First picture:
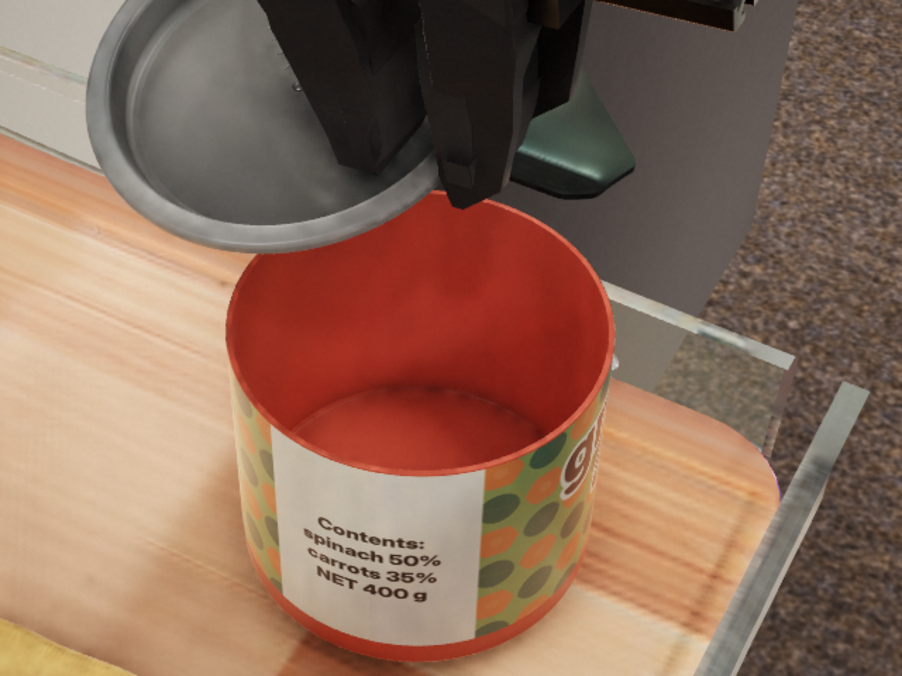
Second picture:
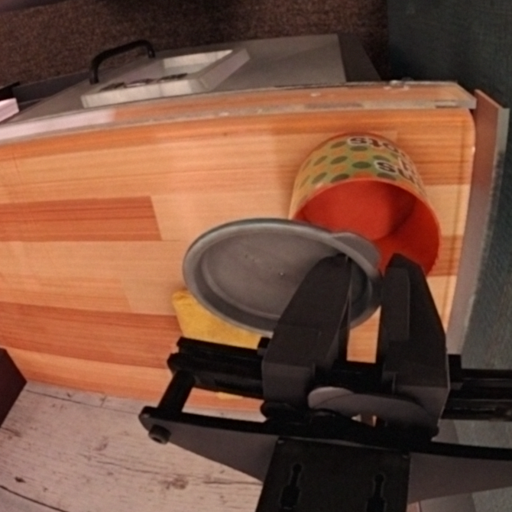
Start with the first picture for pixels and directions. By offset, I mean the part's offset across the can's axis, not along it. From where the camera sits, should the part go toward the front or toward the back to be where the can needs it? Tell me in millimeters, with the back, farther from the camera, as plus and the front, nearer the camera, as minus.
-23.3 mm

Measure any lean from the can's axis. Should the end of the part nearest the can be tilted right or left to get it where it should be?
left

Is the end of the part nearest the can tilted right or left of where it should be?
right

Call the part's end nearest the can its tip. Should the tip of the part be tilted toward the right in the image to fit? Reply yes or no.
no

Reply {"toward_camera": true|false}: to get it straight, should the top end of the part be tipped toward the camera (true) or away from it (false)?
{"toward_camera": false}

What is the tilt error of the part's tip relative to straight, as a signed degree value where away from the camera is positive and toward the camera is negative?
+13°

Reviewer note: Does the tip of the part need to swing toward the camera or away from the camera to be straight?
The tip needs to swing 13° toward the camera.

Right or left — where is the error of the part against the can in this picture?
Left
